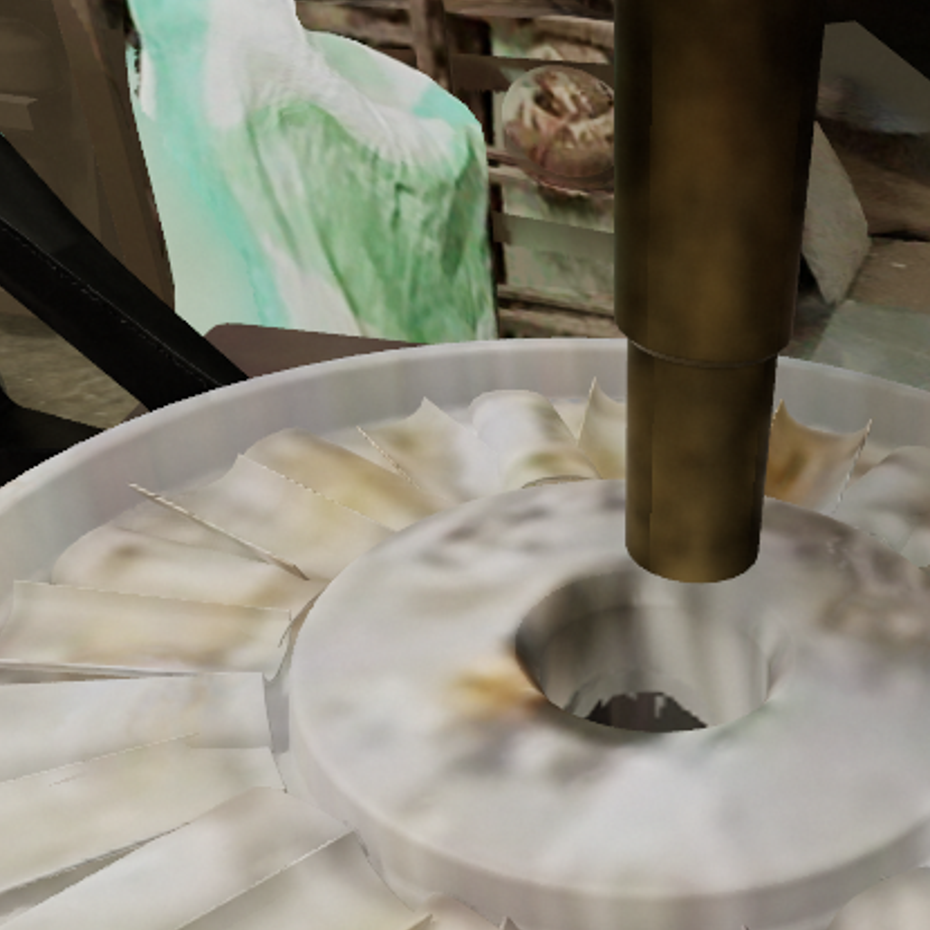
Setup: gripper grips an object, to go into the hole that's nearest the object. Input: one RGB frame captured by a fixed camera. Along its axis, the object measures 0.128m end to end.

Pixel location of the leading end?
[692, 548]
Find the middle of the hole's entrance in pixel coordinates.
[656, 643]
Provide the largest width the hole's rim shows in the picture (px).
272 px
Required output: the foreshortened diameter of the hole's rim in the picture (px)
157 px
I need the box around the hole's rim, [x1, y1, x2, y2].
[518, 570, 790, 728]
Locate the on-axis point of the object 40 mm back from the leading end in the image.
[716, 85]
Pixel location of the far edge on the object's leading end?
[692, 515]
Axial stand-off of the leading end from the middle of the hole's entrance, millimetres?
3 mm
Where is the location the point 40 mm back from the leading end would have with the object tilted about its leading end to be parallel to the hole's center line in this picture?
[710, 84]
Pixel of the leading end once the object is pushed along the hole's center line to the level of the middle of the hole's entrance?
[691, 577]
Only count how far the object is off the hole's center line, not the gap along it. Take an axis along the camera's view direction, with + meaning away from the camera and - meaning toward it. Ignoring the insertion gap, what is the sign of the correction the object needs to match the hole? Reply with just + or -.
-
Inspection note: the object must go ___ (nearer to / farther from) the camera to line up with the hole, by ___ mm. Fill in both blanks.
Nearer to, 12 mm
